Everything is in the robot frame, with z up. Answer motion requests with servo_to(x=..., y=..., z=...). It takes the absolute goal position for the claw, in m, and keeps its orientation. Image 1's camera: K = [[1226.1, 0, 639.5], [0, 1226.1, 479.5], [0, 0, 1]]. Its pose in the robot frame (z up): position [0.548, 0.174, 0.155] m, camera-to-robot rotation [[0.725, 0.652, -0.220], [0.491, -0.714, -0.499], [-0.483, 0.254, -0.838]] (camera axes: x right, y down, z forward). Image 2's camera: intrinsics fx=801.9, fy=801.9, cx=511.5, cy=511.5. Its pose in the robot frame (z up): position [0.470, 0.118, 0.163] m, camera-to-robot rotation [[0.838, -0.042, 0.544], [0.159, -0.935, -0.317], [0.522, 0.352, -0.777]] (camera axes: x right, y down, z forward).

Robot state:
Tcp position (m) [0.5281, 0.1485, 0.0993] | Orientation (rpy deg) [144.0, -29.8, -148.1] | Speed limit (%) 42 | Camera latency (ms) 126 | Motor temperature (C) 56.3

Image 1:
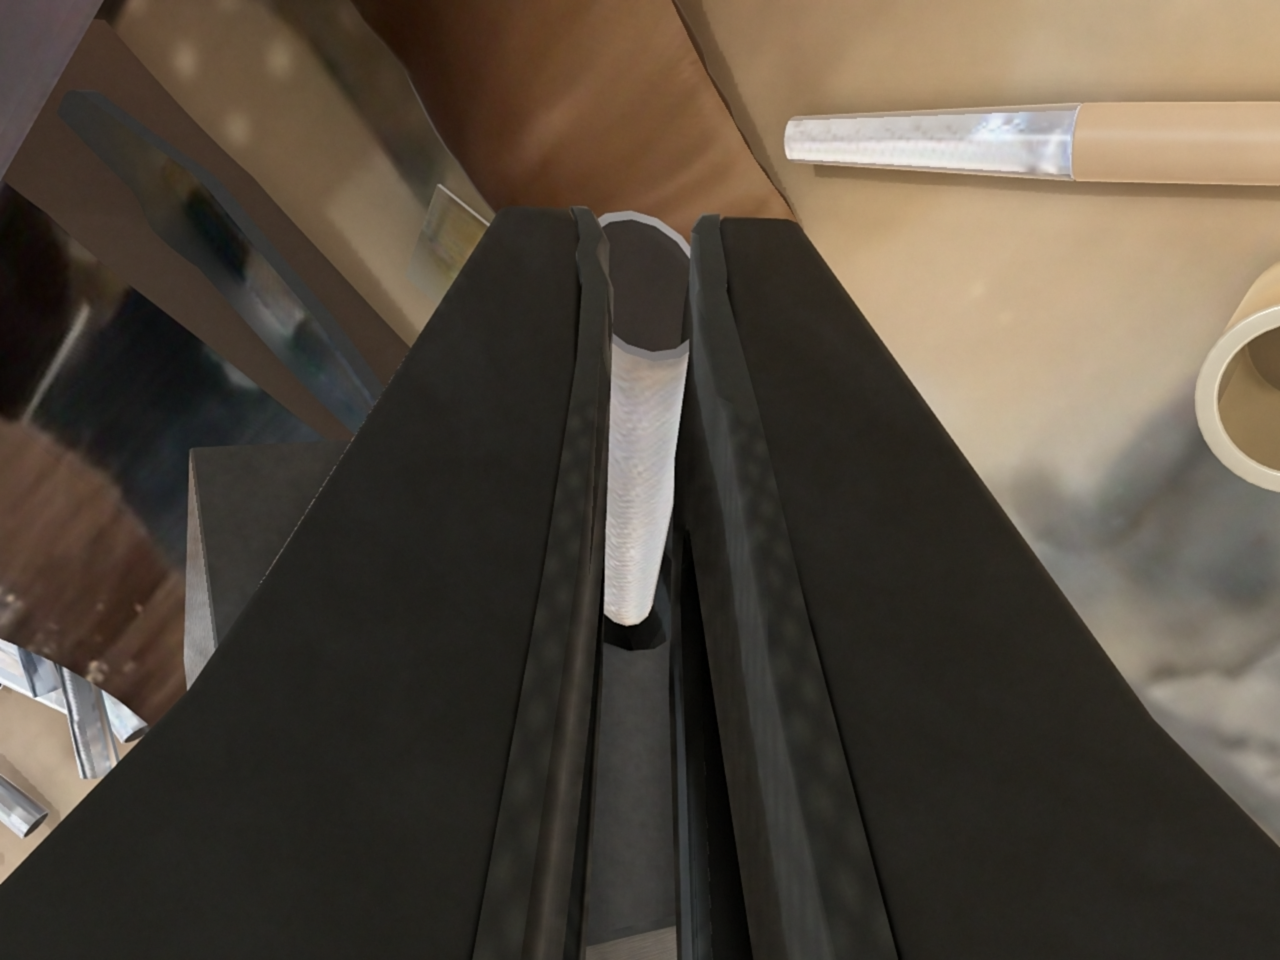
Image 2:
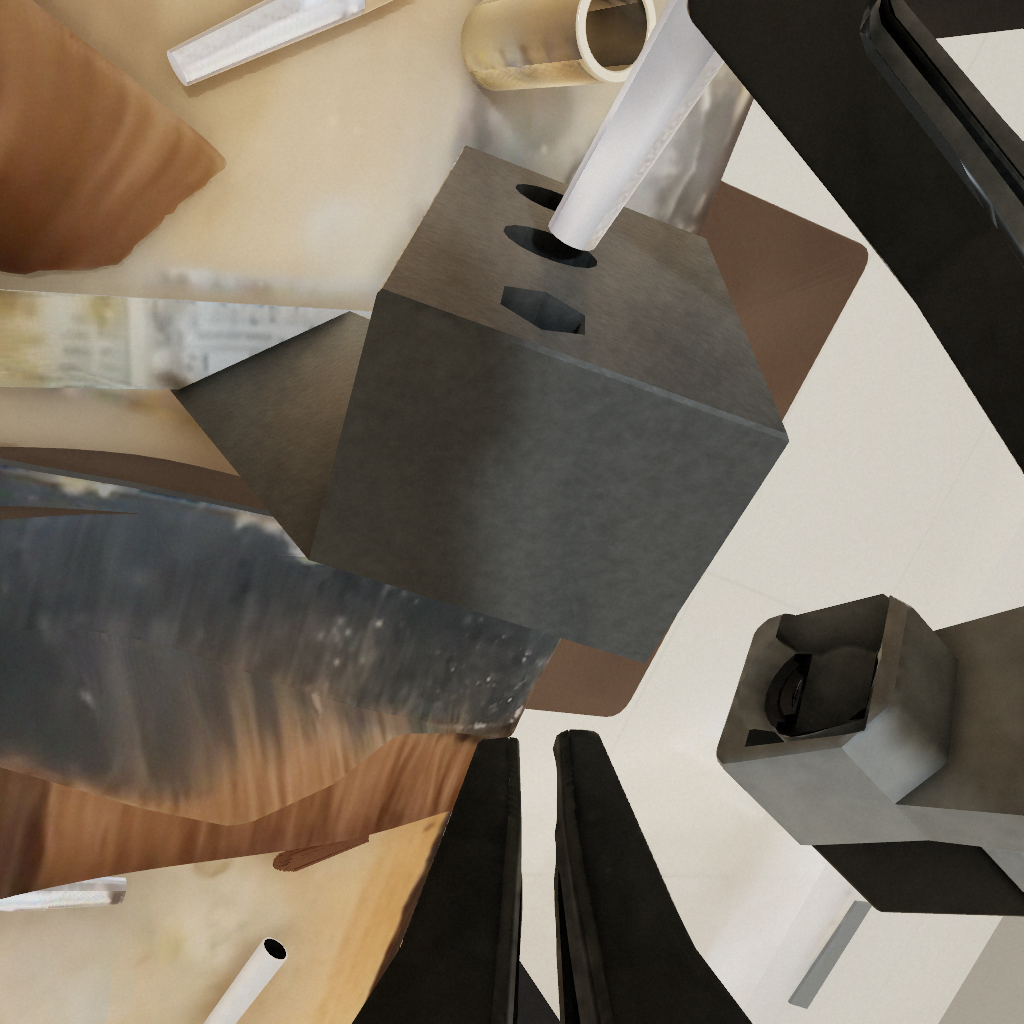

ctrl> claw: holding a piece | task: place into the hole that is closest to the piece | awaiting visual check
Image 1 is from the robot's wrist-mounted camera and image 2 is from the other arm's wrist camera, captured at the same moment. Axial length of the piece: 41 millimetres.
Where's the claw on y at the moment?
0.1485
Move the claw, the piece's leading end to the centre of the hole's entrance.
servo_to(x=0.5271, y=0.1470, z=0.0968)
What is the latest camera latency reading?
126 ms
